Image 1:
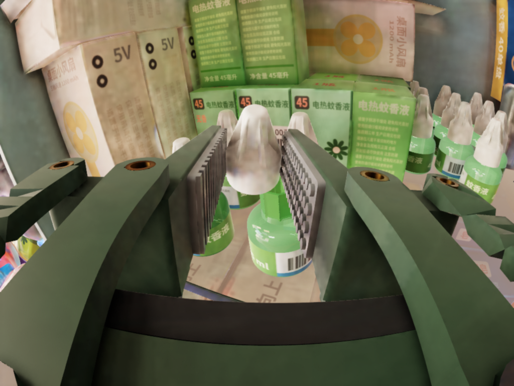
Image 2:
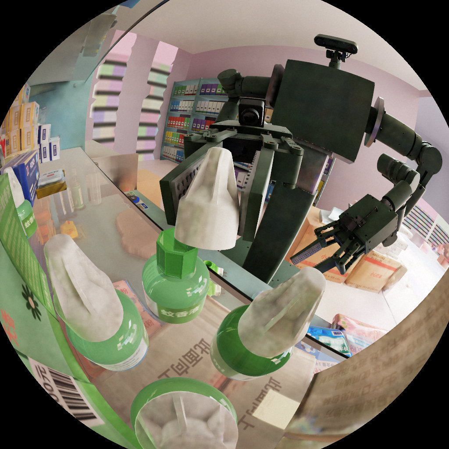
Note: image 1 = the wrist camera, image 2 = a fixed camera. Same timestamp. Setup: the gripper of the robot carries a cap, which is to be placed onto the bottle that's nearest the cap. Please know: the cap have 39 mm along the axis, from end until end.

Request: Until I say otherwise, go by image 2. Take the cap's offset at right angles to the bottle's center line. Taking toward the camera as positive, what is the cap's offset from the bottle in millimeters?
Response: 5 mm
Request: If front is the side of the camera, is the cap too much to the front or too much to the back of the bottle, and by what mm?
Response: Too much to the front, 5 mm.
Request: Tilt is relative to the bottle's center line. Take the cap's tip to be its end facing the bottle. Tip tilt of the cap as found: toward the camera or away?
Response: As found, the tip is tilted 21° toward the camera.
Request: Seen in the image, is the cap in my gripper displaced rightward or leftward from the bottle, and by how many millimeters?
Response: Rightward, 12 mm
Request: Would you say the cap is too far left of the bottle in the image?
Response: No
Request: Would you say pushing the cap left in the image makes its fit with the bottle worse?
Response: No
